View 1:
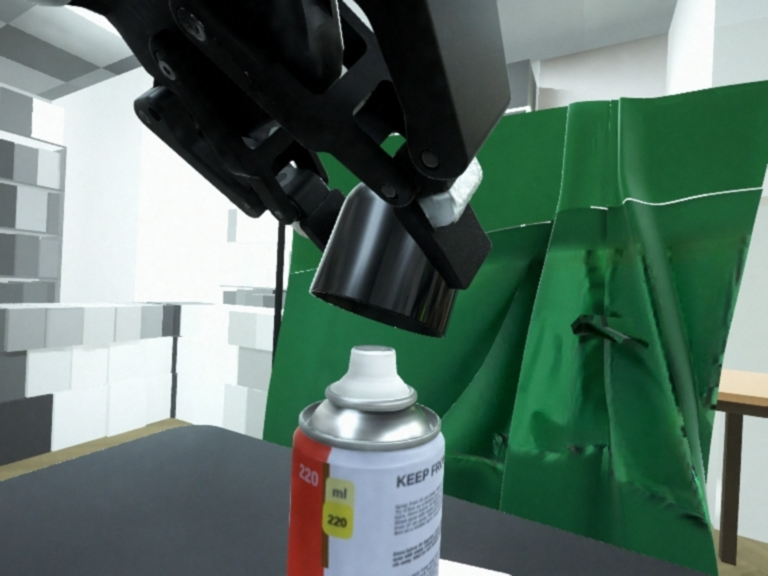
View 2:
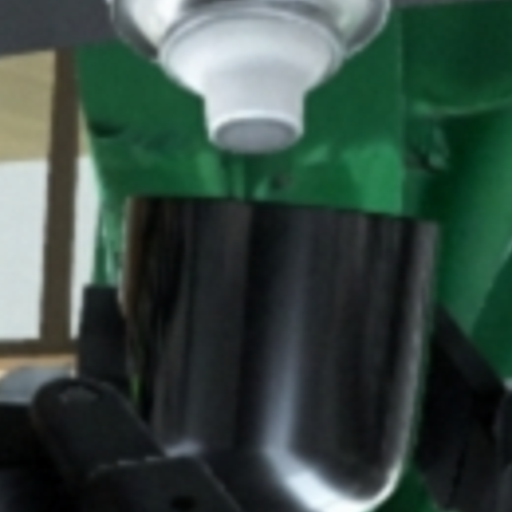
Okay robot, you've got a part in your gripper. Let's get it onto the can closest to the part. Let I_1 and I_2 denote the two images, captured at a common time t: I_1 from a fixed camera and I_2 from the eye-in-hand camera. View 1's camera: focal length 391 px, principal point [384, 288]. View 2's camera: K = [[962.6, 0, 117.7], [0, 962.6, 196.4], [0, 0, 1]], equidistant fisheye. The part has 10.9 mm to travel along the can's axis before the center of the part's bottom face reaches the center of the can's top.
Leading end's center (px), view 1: [376, 315]
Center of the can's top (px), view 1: [373, 347]
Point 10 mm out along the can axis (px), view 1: [374, 319]
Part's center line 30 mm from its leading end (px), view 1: [401, 242]
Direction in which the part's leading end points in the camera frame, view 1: [-0.32, 0.93, -0.17]
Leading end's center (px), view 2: [284, 212]
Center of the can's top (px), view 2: [255, 137]
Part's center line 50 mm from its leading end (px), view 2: [253, 504]
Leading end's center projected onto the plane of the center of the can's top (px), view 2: [282, 152]
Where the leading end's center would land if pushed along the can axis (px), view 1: [375, 344]
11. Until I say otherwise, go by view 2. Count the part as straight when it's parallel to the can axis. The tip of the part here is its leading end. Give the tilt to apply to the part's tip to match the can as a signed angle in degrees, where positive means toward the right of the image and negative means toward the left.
-7°
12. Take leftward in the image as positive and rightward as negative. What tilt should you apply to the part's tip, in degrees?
7°
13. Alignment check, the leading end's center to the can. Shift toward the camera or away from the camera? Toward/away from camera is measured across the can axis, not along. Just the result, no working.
Toward
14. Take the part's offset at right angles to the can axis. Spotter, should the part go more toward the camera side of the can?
Yes
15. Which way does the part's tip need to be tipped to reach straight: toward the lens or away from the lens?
Away from the lens, by 17°.
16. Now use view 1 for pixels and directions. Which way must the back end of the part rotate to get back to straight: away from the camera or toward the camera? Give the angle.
Toward the camera, 10°
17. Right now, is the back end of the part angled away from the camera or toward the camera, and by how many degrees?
Away from the camera, 10 degrees
